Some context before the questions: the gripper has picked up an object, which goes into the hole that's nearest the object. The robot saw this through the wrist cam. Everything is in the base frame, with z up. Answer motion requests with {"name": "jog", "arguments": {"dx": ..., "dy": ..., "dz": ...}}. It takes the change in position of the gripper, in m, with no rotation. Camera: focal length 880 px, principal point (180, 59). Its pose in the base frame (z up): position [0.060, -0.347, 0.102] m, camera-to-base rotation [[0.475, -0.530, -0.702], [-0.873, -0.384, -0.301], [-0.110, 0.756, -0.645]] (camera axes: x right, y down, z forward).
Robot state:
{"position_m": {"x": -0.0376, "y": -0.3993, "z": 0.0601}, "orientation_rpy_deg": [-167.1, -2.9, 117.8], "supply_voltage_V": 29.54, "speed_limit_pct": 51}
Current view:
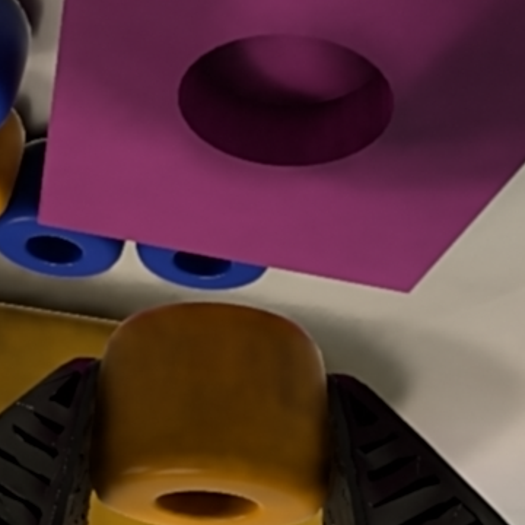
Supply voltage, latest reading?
29.54 V
